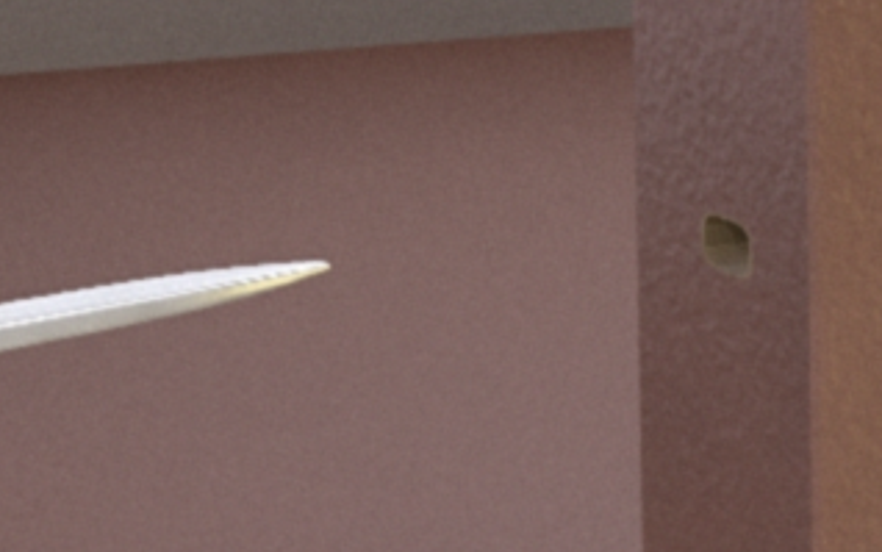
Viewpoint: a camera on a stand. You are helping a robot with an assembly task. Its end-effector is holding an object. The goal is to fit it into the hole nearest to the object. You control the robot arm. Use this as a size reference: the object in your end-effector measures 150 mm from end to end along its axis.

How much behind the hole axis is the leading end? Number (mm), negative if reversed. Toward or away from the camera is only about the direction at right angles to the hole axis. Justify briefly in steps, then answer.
Leading end at (328, 265), hole at (727, 245)
Gap along the axis ≈ 26.2 mm
Pushed straight in, it lands at (709, 221)
Its miss has a component of 15.2 px away from the viewer
Scale that way ≈ 6.71 px/mm
Offset = 15.2 / 6.71 = 2.3 mm
Final answer: 2.3

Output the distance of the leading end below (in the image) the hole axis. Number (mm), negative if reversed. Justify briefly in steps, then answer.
Leading end at (328, 265), hole at (727, 245)
Gap along the axis ≈ 26.2 mm
Pushed straight in, it lands at (709, 221)
Its miss has a component of 25.3 px toward the top of the picture
Scale that way ≈ 15.78 px/mm
Offset = 25.3 / 15.78 = 1.6 mm
Final answer: -1.6

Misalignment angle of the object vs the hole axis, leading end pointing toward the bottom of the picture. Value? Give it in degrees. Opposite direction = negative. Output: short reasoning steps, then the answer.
Leading end at (328, 265)
10 mm back along its center line: (178, 293)
If it were straight, that would be at (179, 282)
The difference has a component of 11.1 px toward the bottom of the picture
At about 16.15 px/mm, that's 11.1 / 16.15 = 0.7 mm
Its tail end leans asin(0.7 / 10) = 4° that way, so its leading end points toward the top of the picture
Final answer: -4
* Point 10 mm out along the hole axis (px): (582, 262)
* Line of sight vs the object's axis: 70°
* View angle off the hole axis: 65°
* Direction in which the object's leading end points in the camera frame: [0.94, -0.18, 0.28]
